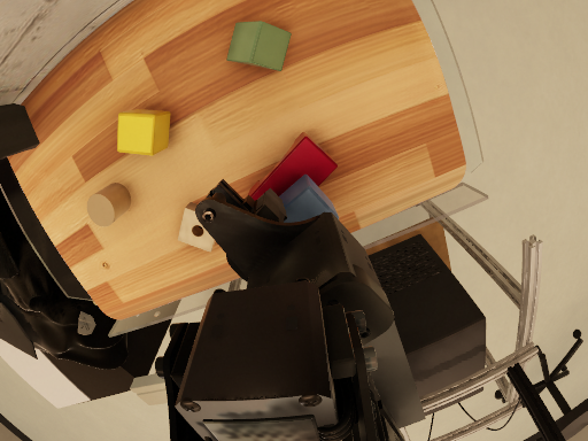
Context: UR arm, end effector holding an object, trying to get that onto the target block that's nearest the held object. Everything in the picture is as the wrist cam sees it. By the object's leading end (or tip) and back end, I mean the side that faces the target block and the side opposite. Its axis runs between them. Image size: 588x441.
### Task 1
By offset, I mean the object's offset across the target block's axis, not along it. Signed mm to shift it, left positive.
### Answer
-2.8 mm
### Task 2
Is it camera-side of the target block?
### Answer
No.
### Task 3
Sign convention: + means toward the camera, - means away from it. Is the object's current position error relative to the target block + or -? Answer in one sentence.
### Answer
The error is -.
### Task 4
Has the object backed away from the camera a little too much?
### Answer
Yes
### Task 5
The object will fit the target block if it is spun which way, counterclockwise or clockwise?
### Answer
counterclockwise
